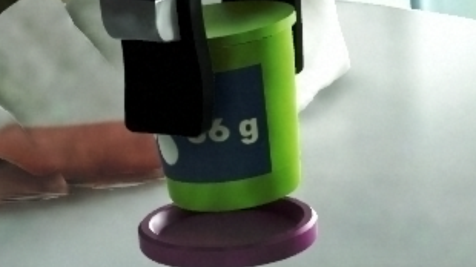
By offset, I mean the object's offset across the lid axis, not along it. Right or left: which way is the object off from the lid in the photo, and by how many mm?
Right, 3 mm
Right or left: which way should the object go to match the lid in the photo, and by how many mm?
Left, 3 mm
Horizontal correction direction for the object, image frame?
left
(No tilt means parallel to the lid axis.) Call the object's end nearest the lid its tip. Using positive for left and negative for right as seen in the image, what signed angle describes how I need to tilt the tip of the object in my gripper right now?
4°
